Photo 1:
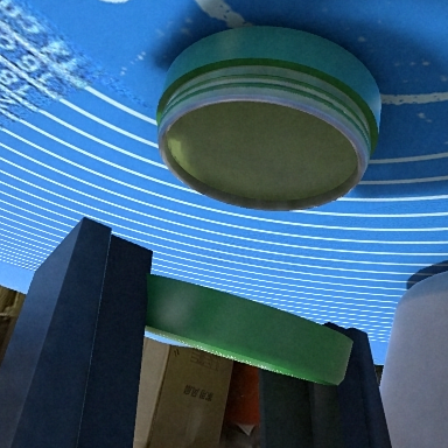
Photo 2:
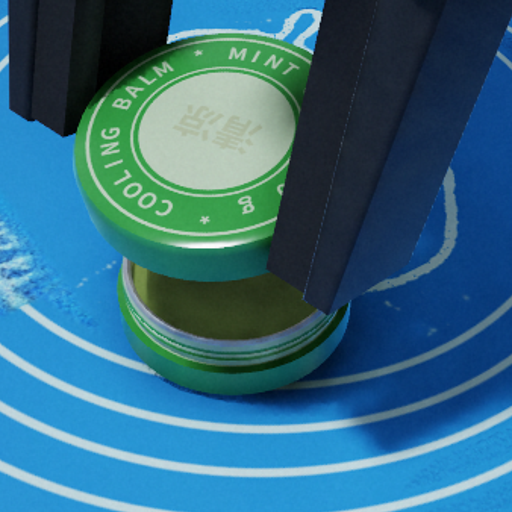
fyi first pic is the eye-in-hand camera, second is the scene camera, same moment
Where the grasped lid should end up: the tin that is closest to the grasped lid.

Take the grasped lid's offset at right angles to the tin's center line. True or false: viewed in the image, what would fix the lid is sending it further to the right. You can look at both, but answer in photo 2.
True

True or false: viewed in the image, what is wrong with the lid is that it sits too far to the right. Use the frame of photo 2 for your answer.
False

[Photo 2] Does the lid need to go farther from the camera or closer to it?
Farther from the camera, by 5.1 mm.

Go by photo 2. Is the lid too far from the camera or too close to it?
Too close to the camera, by 5.1 mm.

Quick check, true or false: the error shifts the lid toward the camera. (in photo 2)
True

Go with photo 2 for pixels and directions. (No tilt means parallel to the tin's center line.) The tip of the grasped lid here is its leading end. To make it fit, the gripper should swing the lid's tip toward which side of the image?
Left

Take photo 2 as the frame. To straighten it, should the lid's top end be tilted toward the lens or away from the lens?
Away from the lens, 7 degrees.
